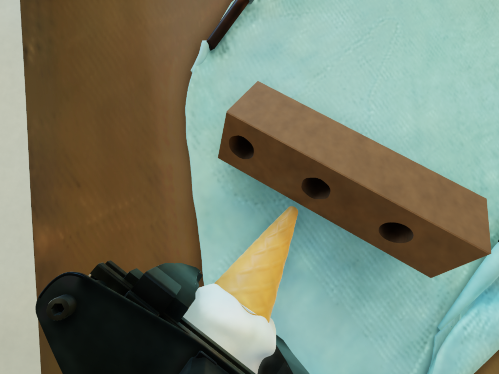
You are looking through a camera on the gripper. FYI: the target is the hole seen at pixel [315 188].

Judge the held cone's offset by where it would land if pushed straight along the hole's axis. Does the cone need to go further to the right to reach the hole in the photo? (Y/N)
Y
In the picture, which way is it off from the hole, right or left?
left
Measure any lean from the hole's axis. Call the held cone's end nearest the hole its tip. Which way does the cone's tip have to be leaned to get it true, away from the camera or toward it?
Away
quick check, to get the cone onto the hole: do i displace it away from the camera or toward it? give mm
toward the camera, 15.7 mm
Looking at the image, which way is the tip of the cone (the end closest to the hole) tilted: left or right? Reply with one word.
right
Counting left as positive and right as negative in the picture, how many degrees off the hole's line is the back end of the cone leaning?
3°
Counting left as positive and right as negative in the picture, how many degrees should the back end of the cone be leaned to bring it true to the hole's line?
-3°
